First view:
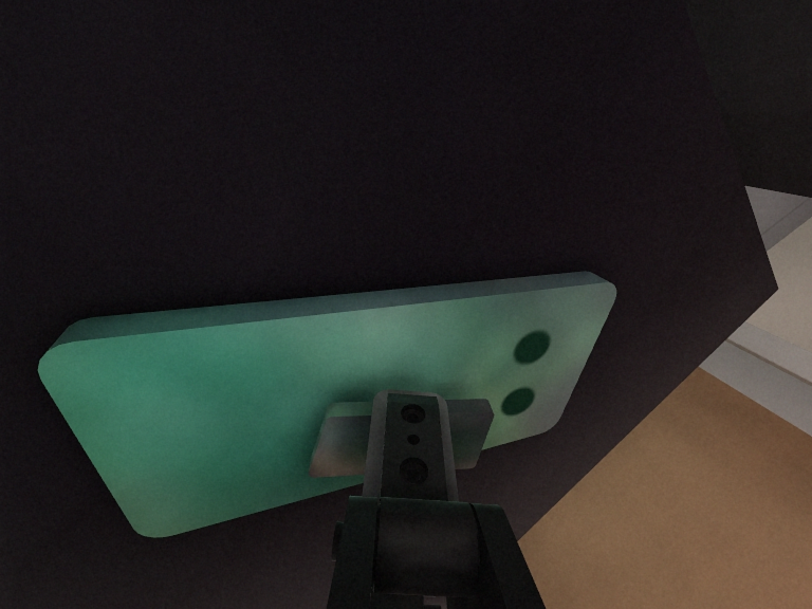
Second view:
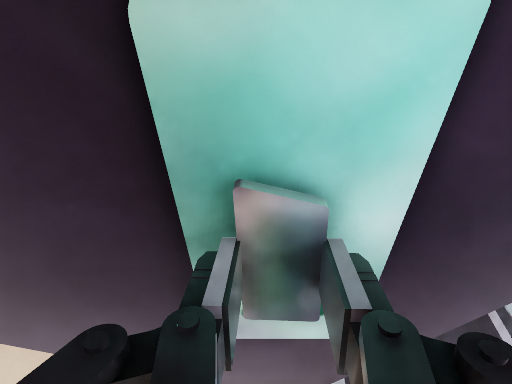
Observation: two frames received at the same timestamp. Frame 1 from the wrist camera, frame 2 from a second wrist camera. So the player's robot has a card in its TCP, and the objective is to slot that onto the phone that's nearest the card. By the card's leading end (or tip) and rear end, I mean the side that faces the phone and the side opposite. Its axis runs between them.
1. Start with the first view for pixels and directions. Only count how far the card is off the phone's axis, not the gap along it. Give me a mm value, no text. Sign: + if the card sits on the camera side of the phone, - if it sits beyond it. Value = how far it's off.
-3.0
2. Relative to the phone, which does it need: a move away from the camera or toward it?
toward
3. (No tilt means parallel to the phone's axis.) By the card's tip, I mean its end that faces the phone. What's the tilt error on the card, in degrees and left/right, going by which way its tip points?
13° right
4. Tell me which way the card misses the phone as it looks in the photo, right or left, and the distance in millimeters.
Left, 4.3 millimeters
